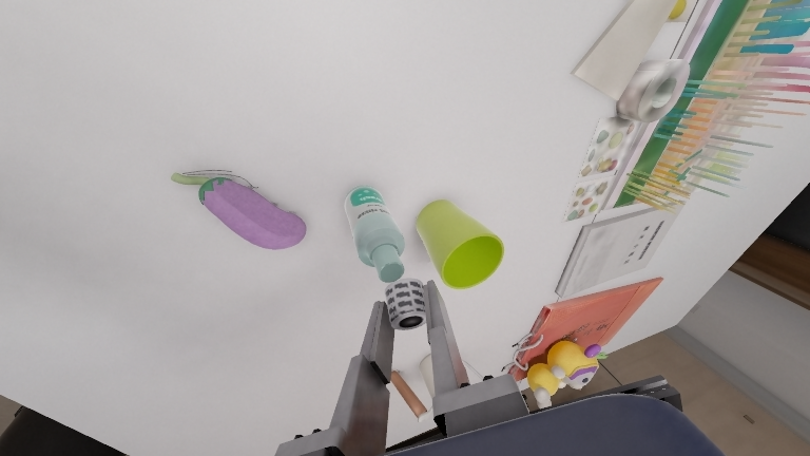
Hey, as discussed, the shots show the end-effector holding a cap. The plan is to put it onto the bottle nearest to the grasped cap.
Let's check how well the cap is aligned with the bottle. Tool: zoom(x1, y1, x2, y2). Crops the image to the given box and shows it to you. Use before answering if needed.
zoom(340, 230, 450, 340)
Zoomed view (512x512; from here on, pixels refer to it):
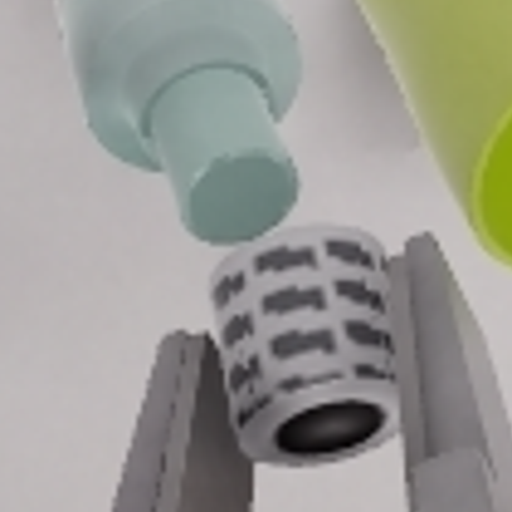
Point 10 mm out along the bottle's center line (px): [257, 242]
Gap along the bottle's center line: 17.7 mm

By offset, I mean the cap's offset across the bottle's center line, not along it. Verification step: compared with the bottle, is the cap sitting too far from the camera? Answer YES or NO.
YES

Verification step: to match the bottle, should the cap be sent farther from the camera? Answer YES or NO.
NO
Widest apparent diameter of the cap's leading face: 185 px
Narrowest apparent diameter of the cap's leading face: 97 px
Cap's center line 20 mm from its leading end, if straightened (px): [343, 385]
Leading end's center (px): [297, 277]

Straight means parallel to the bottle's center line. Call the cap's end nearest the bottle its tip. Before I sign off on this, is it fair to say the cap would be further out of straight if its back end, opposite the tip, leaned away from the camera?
Yes

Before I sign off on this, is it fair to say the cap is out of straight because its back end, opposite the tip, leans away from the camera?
Yes
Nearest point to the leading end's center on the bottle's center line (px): [272, 279]
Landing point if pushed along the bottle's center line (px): [264, 197]
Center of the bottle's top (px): [240, 198]
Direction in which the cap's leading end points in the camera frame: [-0.19, -0.70, 0.69]

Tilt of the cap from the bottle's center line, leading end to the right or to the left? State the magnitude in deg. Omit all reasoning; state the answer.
Right, 9.3 degrees
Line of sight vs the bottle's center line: 45.3 degrees
